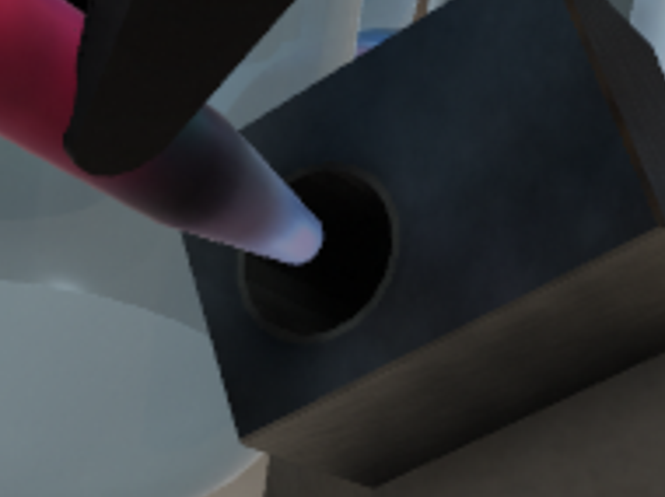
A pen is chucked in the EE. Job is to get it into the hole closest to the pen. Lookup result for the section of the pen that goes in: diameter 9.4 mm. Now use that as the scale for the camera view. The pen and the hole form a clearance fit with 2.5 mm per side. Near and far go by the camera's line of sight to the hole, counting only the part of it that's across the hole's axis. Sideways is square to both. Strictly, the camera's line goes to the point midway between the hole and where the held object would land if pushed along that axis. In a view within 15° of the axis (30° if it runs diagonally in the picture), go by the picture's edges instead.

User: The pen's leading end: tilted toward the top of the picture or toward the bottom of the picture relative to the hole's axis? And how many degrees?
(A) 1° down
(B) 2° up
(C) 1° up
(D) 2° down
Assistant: D
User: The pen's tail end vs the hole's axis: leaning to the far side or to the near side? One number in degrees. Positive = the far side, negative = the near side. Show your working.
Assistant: If it were straight, the pen would be seen about 36° from end-on
It's seen about 34° from end-on
Its tail end leans 36 - 34 = 2° to the near side, so its leading end points to the far side
So: -2
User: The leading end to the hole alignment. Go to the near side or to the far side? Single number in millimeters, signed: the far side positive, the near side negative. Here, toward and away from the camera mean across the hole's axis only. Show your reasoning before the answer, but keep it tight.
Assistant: Leading end at [299, 239], hole at [315, 252]
Gap along the axis ≈ 3.2 mm
Pushed straight in, it lands at [319, 249]
Its miss has a component of 1.8 px to the near side
Scale that way ≈ 9.66 px/mm
Offset = 1.8 / 9.66 = 0.2 mm
So: 0.2
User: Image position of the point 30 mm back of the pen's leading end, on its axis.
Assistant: [94, 108]
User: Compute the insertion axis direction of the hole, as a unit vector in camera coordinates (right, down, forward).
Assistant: [0.60, 0.21, 0.77]
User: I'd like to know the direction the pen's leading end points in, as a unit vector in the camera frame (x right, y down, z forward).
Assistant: [0.55, 0.23, 0.80]
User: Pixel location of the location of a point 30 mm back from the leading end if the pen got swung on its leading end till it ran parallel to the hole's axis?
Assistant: [74, 120]
